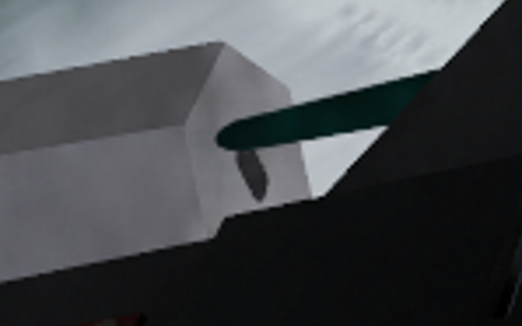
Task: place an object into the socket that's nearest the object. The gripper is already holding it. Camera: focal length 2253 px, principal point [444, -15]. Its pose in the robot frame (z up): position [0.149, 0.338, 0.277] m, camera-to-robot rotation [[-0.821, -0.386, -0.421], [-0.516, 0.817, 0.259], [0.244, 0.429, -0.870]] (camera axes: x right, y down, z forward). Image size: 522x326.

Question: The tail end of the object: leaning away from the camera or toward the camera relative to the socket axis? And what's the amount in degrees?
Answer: Toward, 9°
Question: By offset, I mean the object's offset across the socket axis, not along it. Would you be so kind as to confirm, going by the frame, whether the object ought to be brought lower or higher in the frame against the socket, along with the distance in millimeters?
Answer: Lower, 3.6 mm
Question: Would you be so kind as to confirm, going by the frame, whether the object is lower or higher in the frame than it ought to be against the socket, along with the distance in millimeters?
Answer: Higher, 3.6 mm
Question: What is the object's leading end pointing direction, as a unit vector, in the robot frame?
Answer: [0.37, 0.73, -0.57]
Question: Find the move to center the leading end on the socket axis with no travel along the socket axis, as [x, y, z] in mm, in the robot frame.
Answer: [-7.0, 2.7, -3.4]
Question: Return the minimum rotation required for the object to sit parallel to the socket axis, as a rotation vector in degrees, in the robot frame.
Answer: [2, -6, -6]
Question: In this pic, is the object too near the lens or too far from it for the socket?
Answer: Too near
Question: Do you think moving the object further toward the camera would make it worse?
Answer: Yes
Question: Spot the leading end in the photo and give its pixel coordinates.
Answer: [220, 140]
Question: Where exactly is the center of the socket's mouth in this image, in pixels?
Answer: [252, 169]
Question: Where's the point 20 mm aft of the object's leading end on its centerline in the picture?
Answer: [377, 105]
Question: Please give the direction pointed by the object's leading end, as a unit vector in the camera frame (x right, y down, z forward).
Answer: [-0.82, 0.21, 0.53]
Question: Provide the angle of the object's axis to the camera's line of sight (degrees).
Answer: 52°
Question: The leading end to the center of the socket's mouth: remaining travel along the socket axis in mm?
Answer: 1.0 mm
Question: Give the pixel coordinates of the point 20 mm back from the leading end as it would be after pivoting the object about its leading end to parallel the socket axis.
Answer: [394, 112]
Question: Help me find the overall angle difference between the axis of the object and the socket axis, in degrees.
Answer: 9°
